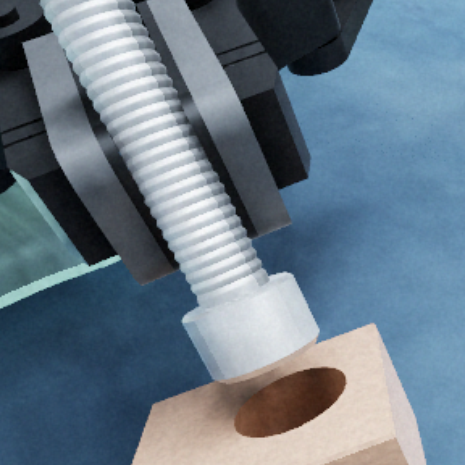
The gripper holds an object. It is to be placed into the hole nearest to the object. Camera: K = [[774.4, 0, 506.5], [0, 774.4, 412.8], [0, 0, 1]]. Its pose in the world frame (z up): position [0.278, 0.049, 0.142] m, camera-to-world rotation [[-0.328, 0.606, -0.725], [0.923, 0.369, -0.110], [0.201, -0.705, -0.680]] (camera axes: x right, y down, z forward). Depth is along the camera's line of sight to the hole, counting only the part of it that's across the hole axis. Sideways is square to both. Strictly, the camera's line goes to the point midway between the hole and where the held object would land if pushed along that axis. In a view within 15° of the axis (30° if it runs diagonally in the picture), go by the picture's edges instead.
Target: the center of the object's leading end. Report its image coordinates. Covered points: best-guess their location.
[270, 360]

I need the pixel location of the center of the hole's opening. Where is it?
[290, 400]

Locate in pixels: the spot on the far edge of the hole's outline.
[279, 378]

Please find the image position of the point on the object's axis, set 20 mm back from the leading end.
[200, 223]

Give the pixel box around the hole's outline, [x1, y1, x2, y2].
[233, 366, 346, 438]

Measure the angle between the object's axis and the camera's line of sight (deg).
80

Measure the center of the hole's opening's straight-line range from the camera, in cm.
11.4 cm

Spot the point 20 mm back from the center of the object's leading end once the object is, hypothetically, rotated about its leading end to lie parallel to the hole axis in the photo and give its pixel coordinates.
[199, 228]

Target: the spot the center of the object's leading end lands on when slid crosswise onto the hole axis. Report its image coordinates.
[271, 365]

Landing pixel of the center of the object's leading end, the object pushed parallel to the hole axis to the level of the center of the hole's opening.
[288, 395]

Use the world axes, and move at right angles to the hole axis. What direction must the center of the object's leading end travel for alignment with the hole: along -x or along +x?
+x

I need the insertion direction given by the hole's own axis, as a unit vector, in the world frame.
[0.00, 0.49, -0.87]

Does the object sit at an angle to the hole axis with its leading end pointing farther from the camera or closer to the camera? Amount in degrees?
12 degrees closer

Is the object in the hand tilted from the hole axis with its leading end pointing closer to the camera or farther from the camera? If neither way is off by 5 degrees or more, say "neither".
closer

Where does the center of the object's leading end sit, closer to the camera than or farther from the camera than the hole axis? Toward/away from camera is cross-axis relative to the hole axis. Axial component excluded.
farther

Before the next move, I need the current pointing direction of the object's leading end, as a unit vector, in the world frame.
[0.15, 0.60, -0.78]

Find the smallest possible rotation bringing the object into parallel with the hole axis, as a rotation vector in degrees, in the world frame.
[-8, 8, 4]
